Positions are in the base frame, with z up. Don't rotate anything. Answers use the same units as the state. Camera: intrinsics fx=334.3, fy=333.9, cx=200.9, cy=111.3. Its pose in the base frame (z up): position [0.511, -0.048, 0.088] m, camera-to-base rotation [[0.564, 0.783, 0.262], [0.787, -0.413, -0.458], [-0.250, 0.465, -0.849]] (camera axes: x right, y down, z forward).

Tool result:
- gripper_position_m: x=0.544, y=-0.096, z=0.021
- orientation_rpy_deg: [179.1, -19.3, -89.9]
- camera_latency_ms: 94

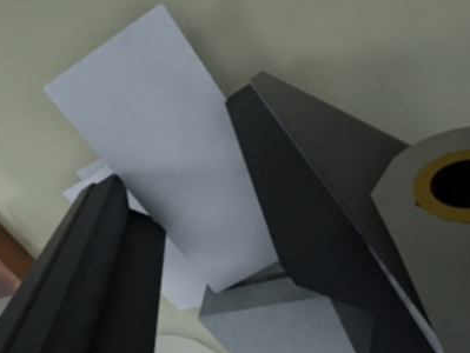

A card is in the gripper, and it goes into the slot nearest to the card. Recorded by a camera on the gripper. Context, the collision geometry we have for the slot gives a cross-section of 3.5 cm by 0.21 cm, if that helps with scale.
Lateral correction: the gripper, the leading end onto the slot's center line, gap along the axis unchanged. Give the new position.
x=0.544, y=-0.095, z=0.023
